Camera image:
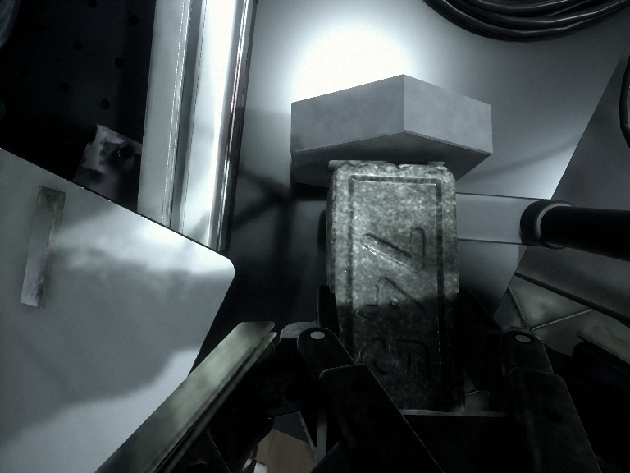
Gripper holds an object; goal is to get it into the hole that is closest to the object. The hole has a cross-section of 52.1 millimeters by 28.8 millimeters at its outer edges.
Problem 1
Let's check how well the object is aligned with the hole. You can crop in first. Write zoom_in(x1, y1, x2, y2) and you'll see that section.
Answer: zoom_in(220, 40, 600, 420)
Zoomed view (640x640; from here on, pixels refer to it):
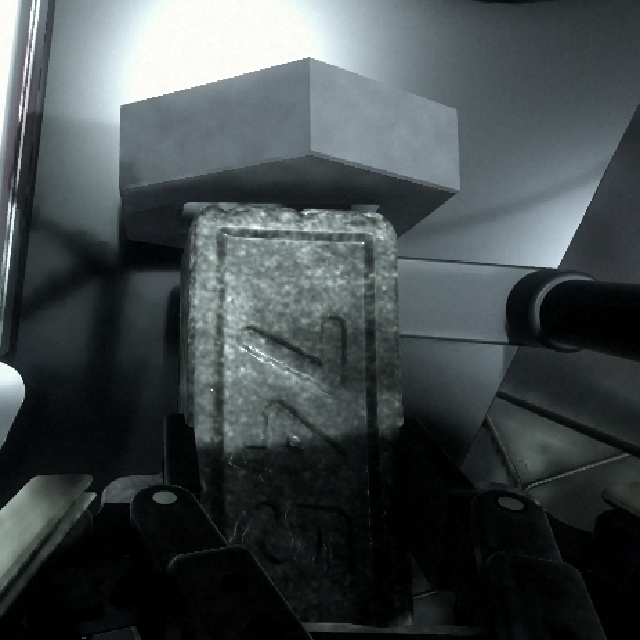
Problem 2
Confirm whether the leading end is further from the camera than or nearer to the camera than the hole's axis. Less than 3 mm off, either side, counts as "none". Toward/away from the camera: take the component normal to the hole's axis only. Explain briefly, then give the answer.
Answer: Leading end at (281, 222), hole at (273, 219)
Gap along the axis ≈ 4.1 mm
Pushed straight in, it lands at (281, 207)
Its miss has a component of 11.7 px nearer to the camera
Scale that way ≈ 1.1 px/mm
Offset = 11.7 / 1.1 = 10.6 mm
Answer: nearer
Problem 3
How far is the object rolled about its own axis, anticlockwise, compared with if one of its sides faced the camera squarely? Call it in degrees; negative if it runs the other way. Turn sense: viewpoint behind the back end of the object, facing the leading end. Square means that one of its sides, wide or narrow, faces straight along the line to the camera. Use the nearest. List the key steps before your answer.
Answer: Across its leading end, its midline runs from (197, 220) to (364, 225)
Square to the camera, that would run from (197, 226) to (368, 218)
So it's rolled about 12° clockwise
Answer: -12
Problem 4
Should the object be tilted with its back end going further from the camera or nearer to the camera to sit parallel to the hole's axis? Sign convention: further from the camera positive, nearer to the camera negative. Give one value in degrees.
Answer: 5
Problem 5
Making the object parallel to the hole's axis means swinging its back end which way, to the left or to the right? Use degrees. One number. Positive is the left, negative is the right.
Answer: 0
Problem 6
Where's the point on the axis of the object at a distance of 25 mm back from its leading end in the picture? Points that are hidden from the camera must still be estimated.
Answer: (283, 315)
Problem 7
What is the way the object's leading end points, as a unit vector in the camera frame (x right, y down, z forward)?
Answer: [0.02, -0.98, 0.22]
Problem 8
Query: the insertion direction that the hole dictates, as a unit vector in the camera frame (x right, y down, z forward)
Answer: [0.01, -0.99, 0.13]
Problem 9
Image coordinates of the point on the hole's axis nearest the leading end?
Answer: (273, 233)
